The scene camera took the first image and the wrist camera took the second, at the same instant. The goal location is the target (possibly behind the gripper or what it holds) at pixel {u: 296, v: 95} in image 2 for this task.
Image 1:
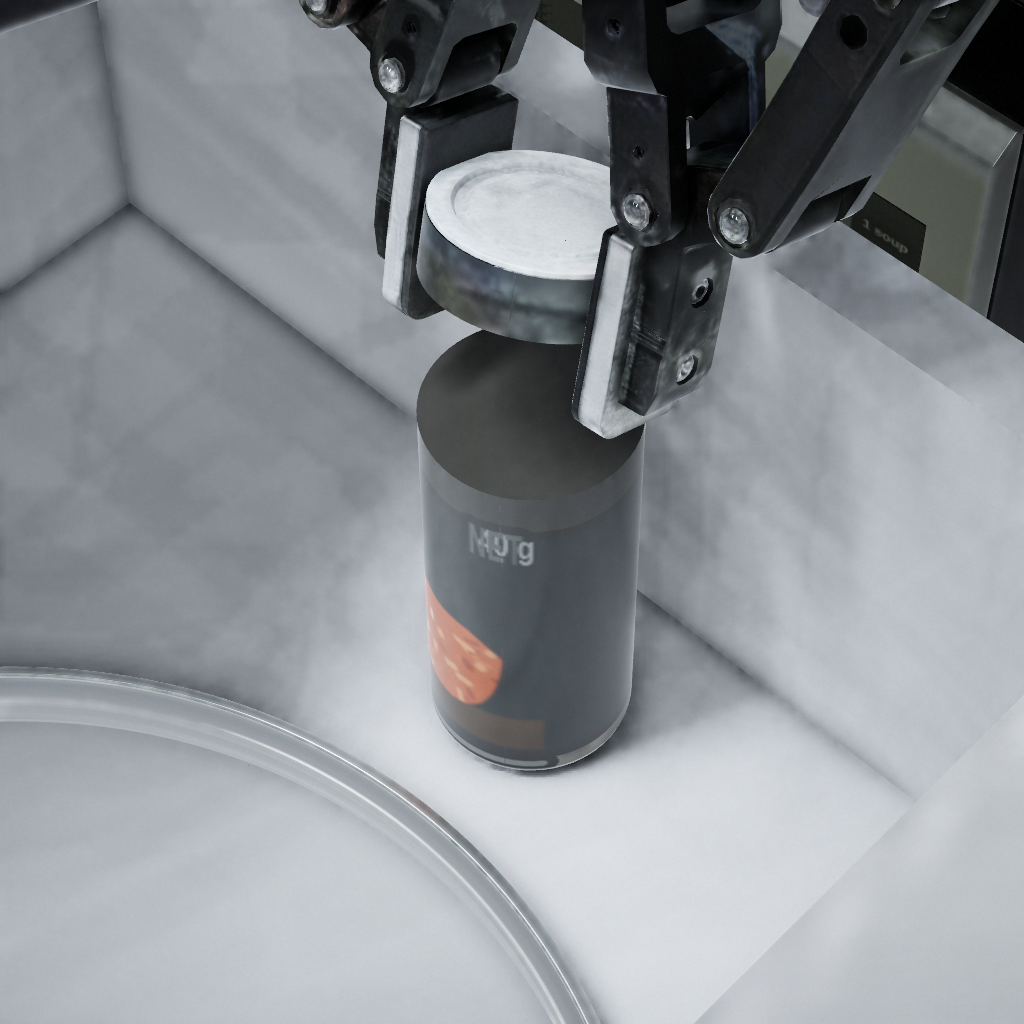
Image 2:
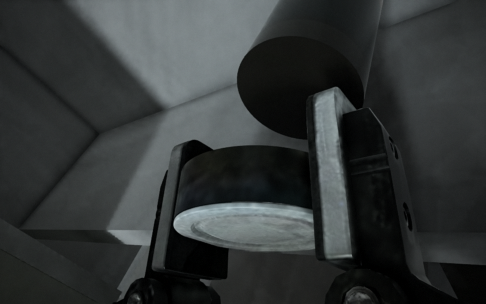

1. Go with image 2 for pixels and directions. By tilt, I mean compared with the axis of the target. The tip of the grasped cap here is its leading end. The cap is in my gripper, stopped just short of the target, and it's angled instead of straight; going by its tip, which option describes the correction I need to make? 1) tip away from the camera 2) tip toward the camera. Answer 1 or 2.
1
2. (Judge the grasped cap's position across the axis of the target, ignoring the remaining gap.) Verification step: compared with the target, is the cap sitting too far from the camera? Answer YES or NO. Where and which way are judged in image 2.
YES
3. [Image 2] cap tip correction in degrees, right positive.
18
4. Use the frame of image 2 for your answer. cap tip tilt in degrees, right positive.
-18
